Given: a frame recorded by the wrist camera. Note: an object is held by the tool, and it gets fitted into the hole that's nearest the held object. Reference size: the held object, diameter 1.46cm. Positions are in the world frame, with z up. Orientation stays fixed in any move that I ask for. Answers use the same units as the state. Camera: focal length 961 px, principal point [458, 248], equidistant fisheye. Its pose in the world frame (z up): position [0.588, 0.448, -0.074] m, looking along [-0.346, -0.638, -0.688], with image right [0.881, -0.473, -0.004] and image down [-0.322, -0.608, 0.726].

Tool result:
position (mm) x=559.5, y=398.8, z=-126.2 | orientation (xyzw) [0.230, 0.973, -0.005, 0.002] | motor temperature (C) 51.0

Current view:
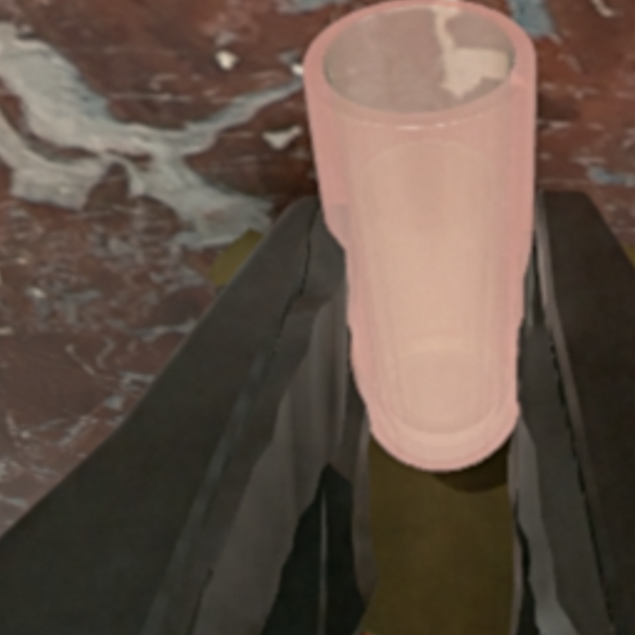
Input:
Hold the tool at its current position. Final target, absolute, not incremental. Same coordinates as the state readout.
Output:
x=559.5, y=398.8, z=-126.2

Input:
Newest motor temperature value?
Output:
51.0 C

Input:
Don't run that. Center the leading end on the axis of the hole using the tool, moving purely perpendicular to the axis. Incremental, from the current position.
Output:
x=-0.3, y=0.0, z=-3.5
